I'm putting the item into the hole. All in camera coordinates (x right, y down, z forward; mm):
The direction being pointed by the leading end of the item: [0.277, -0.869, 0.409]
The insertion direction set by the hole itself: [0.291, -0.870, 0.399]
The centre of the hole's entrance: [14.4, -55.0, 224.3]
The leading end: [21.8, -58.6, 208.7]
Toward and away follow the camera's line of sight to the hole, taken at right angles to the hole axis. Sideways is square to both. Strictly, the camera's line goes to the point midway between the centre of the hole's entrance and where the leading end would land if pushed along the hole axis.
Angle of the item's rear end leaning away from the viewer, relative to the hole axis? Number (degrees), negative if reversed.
-1

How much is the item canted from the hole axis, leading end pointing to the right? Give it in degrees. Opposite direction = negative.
-1

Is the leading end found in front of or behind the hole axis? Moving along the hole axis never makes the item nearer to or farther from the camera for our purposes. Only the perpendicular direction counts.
In front

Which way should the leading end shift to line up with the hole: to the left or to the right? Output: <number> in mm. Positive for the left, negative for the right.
5.8
